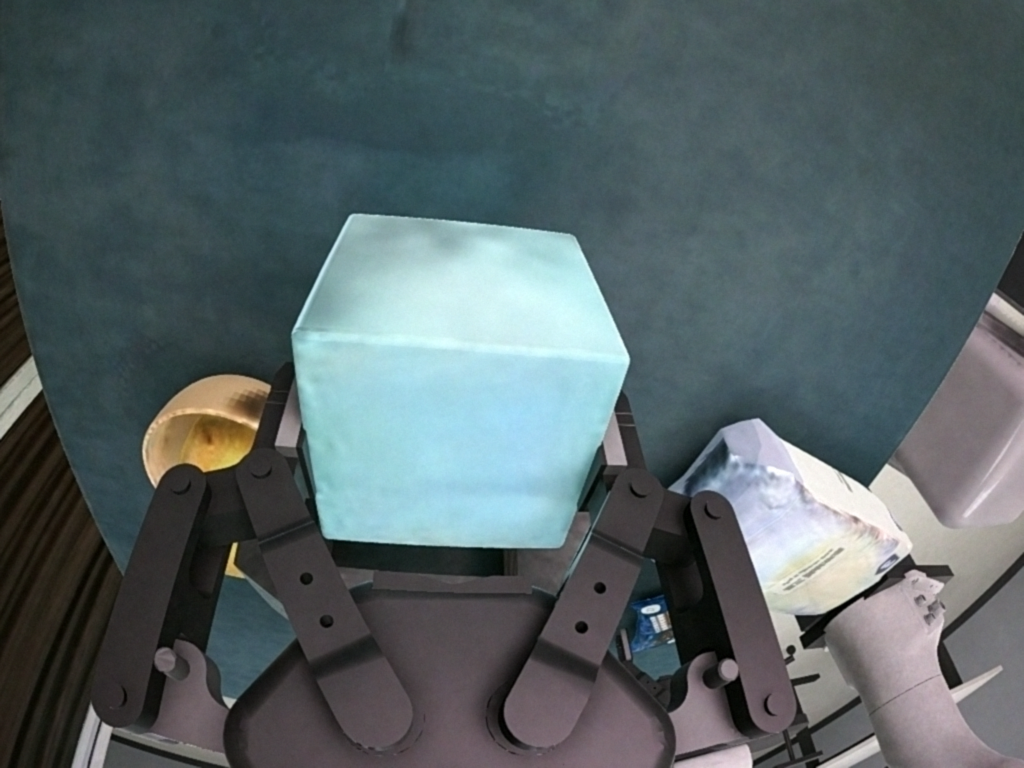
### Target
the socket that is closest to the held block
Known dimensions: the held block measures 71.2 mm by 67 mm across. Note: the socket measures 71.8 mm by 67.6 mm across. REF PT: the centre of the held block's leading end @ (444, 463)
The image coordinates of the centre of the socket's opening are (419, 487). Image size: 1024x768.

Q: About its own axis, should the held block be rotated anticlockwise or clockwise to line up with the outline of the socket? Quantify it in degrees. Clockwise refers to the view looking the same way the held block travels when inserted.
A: 1.2° clockwise

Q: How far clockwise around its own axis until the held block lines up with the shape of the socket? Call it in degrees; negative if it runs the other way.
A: 1.2

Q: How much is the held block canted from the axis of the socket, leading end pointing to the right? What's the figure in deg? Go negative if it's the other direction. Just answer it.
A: -0.1

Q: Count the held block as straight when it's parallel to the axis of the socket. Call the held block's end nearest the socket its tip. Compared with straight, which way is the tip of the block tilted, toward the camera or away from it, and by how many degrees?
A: Toward the camera, 12.0°

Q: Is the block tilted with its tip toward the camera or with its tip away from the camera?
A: It's tilted 12.0° with its tip toward the camera.

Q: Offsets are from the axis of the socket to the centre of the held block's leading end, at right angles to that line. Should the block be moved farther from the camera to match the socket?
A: Yes
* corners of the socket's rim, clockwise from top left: (339, 407), (512, 420), (518, 577), (312, 564)
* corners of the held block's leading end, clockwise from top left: (352, 392), (537, 404), (562, 549), (322, 540)
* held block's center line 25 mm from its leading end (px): (449, 407)
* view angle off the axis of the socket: 27.9°
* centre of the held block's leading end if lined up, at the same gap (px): (420, 454)
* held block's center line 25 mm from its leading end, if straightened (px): (448, 420)
